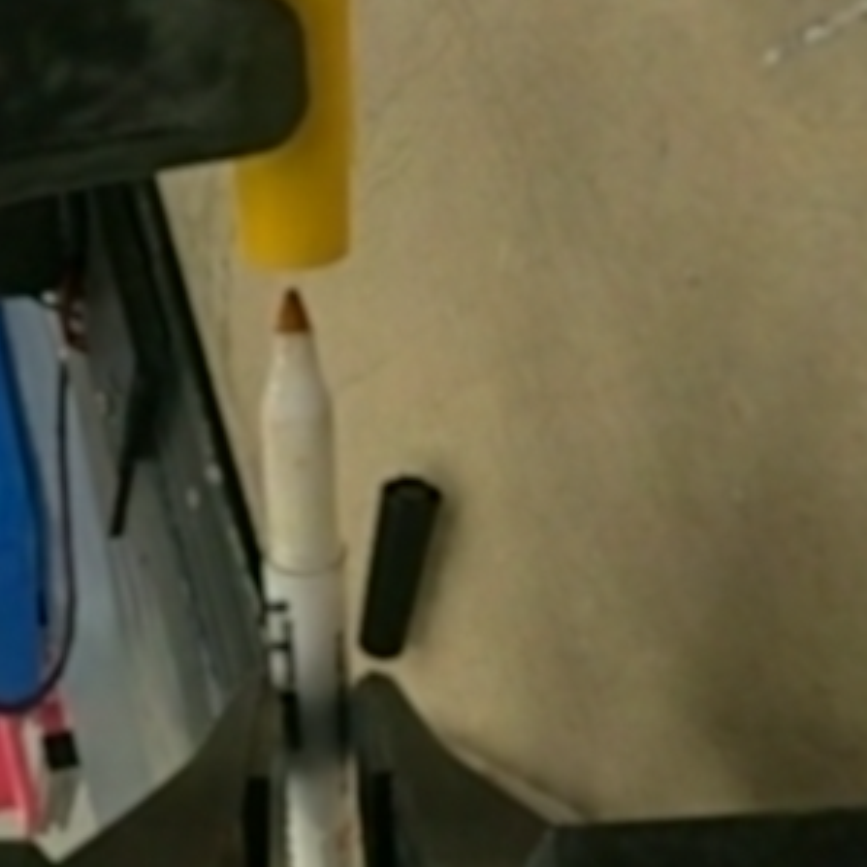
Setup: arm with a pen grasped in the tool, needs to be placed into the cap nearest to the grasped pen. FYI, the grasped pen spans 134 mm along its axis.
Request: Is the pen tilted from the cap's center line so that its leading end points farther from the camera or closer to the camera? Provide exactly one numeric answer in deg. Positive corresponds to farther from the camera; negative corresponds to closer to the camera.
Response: -1

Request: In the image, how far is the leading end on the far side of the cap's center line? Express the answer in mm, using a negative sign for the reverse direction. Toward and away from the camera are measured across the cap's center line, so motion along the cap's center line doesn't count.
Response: 2
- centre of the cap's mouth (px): (296, 251)
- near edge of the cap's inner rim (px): (297, 269)
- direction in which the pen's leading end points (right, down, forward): [-0.03, -0.73, -0.68]
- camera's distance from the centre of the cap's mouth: 11.1 cm
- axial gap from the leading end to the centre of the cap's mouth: 5 mm
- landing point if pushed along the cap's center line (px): (289, 243)
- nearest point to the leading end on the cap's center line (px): (298, 296)
